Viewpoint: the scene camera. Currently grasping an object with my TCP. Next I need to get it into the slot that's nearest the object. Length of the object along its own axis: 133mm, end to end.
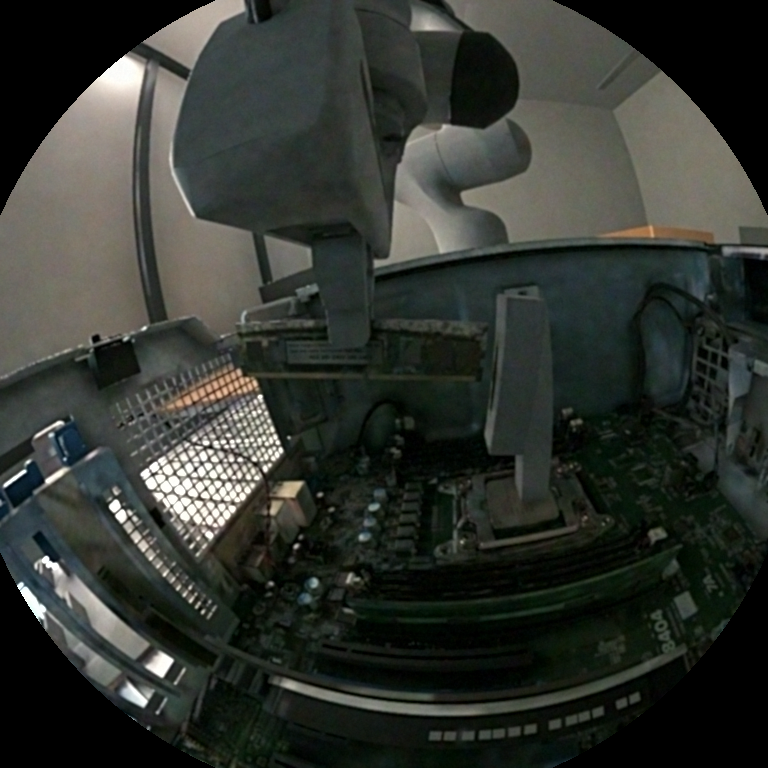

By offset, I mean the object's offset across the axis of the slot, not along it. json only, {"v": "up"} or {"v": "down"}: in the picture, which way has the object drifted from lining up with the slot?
{"v": "up"}
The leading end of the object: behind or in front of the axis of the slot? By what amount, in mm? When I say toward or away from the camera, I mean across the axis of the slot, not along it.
Hard to tell from this view: probably between 4.0 mm behind and 15.0 mm behind. A closer look or another angle would help.
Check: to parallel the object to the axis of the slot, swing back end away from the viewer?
Yes
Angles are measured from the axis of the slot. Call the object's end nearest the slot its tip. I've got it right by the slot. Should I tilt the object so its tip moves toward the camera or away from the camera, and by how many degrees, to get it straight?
Tip toward the camera, 7°
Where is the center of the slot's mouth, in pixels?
(494, 380)
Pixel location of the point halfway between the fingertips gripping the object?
(354, 343)
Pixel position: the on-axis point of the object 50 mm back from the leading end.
(387, 350)
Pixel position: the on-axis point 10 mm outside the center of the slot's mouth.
(474, 379)
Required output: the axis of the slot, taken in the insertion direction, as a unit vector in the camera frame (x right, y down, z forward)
[0.98, 0.03, -0.17]
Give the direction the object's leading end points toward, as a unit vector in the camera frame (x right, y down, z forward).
[1.00, 0.02, -0.05]
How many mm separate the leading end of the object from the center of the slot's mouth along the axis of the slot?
4.3 mm
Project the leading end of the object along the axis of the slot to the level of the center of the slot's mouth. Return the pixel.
(492, 353)
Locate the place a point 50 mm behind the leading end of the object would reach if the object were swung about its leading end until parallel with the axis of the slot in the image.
(388, 350)
